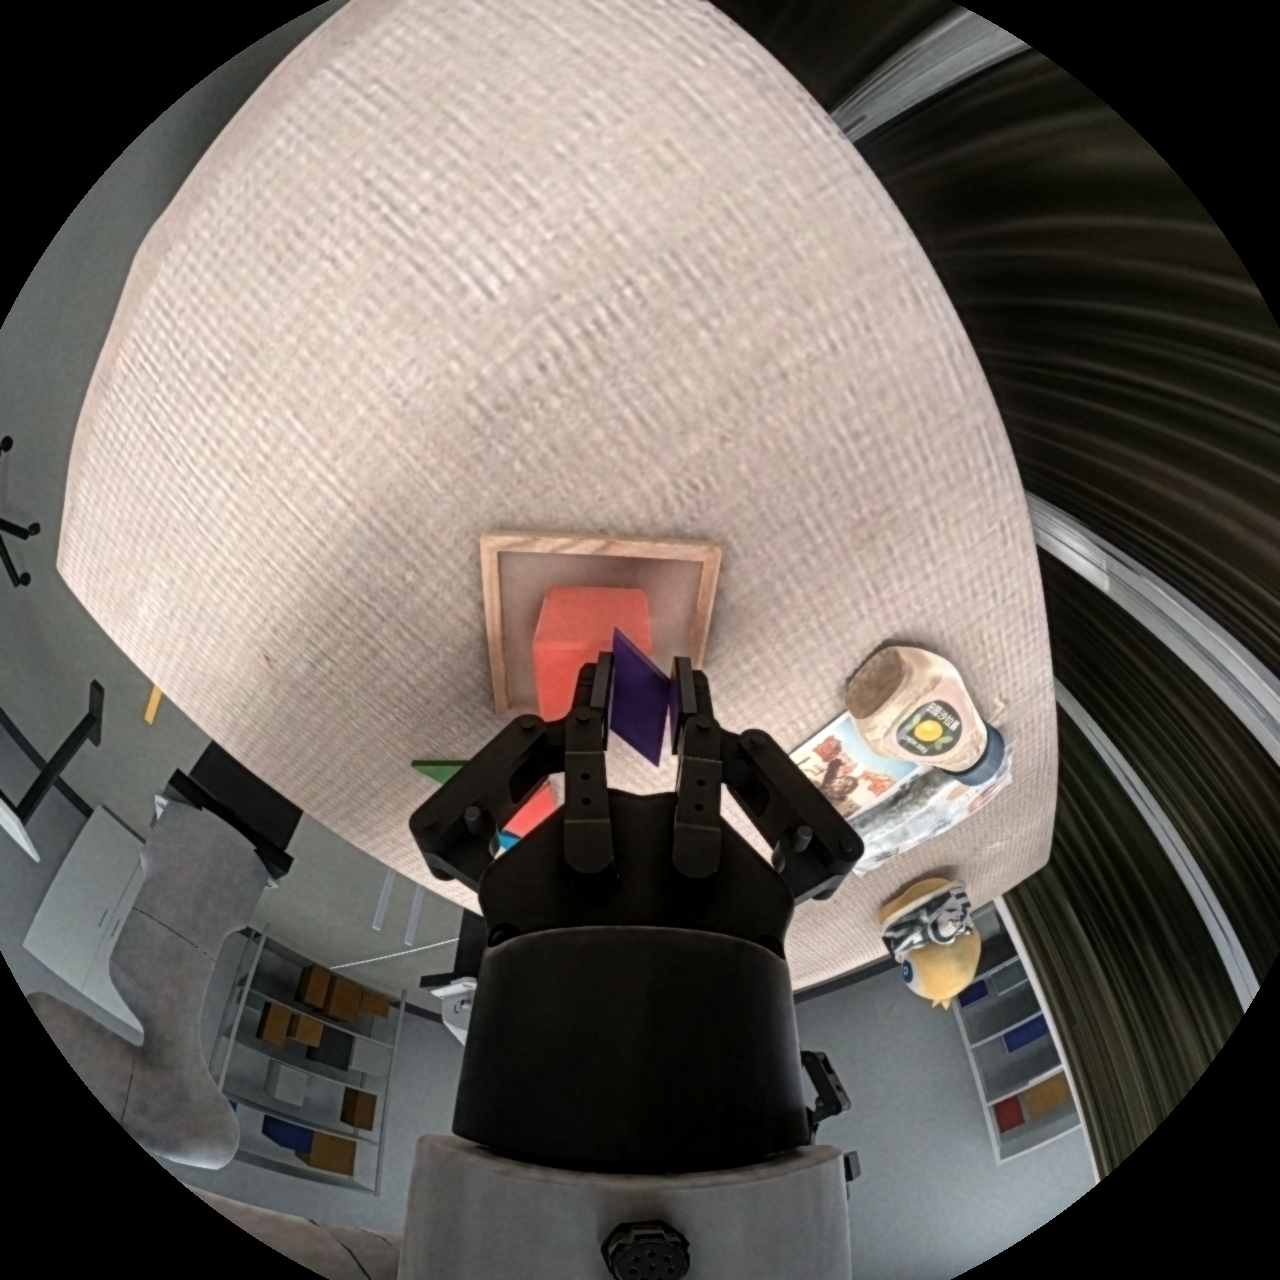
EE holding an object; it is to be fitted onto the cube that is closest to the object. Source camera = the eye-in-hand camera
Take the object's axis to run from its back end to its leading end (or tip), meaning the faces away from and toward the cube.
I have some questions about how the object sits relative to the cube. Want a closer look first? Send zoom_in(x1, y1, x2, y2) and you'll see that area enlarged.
zoom_in(450, 520, 830, 900)
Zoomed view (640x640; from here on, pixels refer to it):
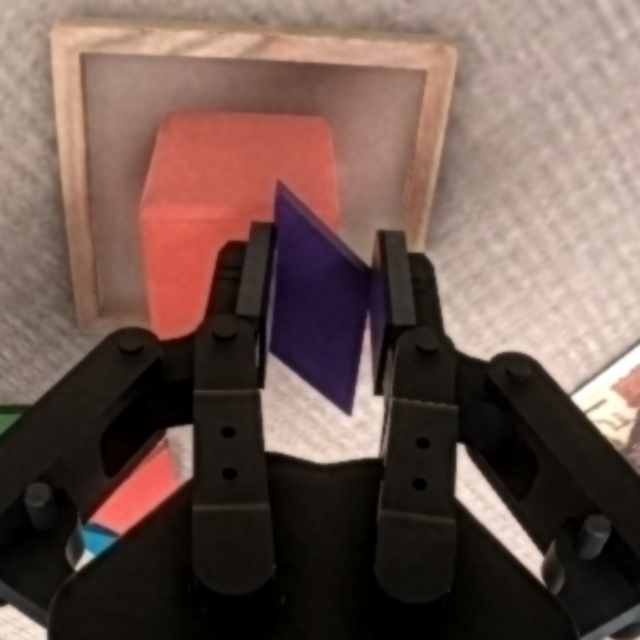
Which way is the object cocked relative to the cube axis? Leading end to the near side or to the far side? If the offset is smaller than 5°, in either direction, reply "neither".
neither
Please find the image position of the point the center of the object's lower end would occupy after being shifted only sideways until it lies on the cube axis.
[238, 314]
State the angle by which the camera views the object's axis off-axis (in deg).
41°
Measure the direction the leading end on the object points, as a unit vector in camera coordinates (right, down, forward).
[0.01, -0.55, 0.83]
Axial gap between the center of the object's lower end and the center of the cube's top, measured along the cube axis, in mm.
11 mm
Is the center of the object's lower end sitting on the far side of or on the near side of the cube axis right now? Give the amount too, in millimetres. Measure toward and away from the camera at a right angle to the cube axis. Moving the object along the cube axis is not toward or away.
Near side, 4 mm
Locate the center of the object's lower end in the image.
[317, 303]
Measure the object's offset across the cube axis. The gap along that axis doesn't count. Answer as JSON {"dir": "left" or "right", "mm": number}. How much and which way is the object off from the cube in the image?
{"dir": "right", "mm": 21}
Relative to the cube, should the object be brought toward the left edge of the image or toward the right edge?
It should be brought toward the left edge.
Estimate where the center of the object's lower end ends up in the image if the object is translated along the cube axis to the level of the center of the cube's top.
[316, 278]
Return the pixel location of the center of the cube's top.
[239, 288]
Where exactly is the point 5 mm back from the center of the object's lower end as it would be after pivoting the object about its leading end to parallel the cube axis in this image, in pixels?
[318, 316]
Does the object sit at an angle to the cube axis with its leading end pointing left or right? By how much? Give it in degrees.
Right, 3°
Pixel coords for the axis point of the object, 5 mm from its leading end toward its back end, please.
[317, 316]
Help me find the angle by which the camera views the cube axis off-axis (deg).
39°
